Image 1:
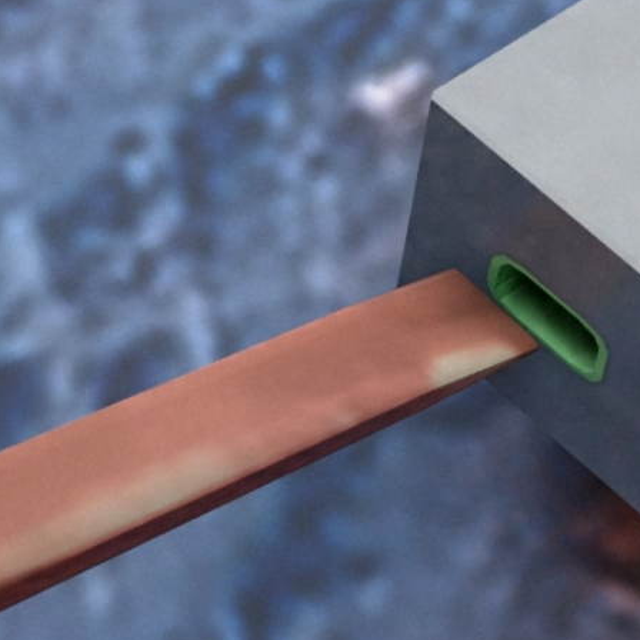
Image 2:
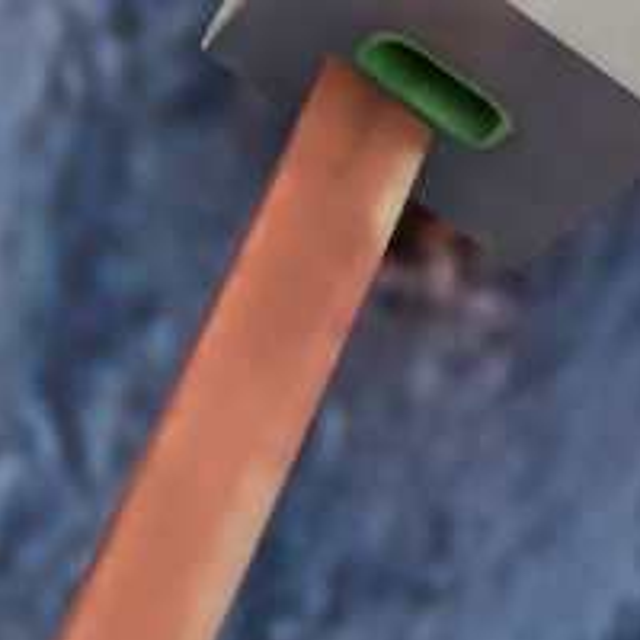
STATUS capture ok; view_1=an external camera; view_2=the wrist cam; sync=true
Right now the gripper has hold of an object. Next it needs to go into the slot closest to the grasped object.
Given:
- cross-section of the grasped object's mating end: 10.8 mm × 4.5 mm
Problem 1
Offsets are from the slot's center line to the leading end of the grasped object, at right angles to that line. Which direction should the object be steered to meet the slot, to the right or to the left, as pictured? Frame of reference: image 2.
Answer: It should be steered to the right.
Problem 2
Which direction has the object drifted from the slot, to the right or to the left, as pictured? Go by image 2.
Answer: It has drifted to the left.
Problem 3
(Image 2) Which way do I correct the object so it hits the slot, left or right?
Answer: right
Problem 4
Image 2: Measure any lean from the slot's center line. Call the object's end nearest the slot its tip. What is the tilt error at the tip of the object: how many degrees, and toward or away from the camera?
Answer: 14° away from the camera
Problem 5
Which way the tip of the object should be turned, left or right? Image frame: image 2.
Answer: It should be turned to the right.
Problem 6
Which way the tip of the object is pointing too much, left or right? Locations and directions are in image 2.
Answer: It points too much to the left.
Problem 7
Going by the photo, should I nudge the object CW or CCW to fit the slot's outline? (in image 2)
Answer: Nudge it 2° CCW.
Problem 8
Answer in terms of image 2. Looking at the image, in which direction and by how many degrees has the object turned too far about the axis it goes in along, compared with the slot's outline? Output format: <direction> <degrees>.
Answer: clockwise 2
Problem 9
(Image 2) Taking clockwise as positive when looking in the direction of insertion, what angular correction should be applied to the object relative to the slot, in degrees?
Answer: -2°
